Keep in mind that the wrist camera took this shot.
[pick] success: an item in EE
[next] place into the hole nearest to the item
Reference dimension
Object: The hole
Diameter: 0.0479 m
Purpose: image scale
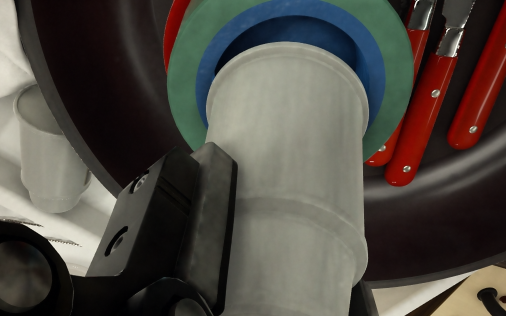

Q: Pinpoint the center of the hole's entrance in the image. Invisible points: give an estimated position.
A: [290, 94]
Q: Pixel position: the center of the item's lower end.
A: [286, 113]
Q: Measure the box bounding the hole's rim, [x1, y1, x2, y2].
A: [211, 15, 369, 159]
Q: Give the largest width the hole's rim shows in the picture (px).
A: 160
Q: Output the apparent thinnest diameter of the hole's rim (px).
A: 142
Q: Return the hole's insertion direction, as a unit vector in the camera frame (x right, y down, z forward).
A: [-0.02, -0.58, 0.82]
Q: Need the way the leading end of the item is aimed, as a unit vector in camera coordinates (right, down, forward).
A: [0.11, -0.67, 0.73]
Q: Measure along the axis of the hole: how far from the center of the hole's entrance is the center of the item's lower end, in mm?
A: 7.8 mm
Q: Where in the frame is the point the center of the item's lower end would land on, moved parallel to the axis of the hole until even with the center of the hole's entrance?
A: [284, 101]
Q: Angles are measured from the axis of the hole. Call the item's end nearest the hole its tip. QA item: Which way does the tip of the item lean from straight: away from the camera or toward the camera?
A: The tip leans 6° toward the camera.
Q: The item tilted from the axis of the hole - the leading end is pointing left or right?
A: right
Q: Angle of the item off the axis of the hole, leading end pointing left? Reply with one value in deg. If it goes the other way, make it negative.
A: -9
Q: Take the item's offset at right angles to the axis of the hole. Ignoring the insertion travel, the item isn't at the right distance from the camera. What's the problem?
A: It's too far from the camera.
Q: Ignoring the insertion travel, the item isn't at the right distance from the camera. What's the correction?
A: Bring it closer to the camera.
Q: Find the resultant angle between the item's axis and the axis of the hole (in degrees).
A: 10
